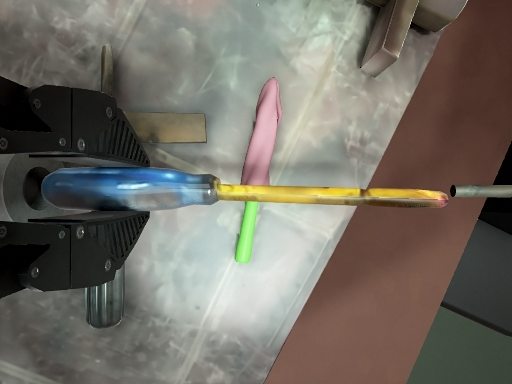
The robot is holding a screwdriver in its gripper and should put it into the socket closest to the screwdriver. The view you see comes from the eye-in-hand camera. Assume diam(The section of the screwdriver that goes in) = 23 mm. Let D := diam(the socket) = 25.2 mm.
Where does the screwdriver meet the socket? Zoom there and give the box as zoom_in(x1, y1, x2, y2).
zoom_in(0, 40, 250, 290)
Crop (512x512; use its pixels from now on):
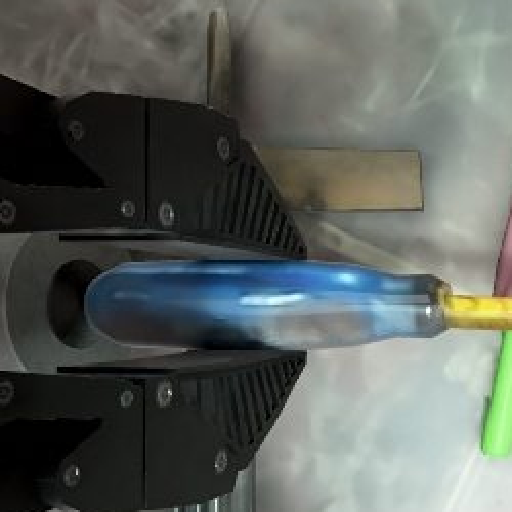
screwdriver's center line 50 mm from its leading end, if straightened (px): (271, 306)
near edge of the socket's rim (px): (46, 303)
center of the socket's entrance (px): (81, 304)
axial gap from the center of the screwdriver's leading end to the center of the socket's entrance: 9 mm
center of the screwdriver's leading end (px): (99, 304)
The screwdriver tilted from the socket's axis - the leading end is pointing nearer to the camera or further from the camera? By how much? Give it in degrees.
nearer, 2°
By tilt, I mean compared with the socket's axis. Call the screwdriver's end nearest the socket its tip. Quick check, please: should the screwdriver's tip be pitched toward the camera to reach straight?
No
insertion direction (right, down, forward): [-0.99, -0.01, 0.12]
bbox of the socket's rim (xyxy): [46, 259, 112, 349]
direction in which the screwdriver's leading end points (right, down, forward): [-1.00, -0.02, 0.08]
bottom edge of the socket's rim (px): (80, 349)
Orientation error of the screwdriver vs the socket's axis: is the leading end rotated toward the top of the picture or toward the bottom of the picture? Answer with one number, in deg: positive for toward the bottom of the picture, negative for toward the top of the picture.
0
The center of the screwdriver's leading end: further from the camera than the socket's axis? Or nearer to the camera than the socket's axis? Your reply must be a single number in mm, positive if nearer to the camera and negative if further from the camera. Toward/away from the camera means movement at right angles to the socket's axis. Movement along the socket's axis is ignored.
+4
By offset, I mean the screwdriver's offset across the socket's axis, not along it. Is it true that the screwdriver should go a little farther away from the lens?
Yes
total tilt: 2°
